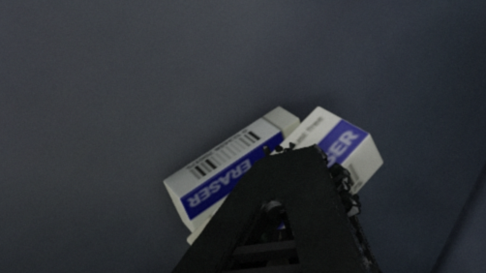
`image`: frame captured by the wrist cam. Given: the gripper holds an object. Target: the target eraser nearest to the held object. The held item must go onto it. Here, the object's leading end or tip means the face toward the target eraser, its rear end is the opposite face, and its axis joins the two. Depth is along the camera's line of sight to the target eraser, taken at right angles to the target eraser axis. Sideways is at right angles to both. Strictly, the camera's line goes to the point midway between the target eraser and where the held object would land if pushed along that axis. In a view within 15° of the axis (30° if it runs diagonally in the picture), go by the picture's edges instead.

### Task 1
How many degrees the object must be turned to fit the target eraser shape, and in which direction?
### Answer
13° clockwise

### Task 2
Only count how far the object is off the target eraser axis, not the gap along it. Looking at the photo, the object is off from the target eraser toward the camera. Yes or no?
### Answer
Yes

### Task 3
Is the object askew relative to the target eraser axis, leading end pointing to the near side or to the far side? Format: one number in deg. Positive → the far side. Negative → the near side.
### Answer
-1

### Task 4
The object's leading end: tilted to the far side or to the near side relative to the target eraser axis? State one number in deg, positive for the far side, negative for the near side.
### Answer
-1
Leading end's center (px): [264, 181]
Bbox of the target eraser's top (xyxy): [178, 117, 312, 242]
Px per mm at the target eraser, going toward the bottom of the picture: 3.5
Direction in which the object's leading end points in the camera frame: [-0.61, -0.30, 0.74]
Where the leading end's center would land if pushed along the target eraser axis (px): [211, 137]
